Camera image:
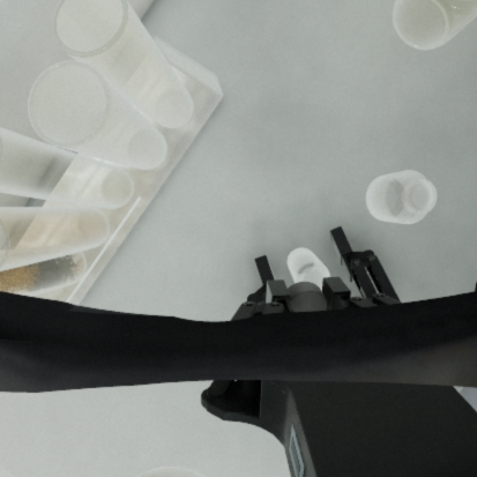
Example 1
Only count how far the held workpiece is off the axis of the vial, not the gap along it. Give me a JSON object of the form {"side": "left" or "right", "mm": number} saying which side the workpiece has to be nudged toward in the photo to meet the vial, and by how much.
{"side": "right", "mm": 9.9}

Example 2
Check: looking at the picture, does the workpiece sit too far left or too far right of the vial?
Too far left

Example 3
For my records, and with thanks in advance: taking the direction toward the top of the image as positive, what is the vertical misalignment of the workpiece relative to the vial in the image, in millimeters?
-2.4 mm

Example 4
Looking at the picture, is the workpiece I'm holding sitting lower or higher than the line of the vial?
lower

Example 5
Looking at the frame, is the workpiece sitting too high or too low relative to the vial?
Too low

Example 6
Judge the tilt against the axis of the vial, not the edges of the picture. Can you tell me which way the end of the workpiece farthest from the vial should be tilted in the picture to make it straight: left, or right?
Left

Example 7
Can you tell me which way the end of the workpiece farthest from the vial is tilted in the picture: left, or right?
Right

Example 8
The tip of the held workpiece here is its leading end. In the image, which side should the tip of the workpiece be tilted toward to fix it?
Right

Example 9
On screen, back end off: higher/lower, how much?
Lower, 12.6°
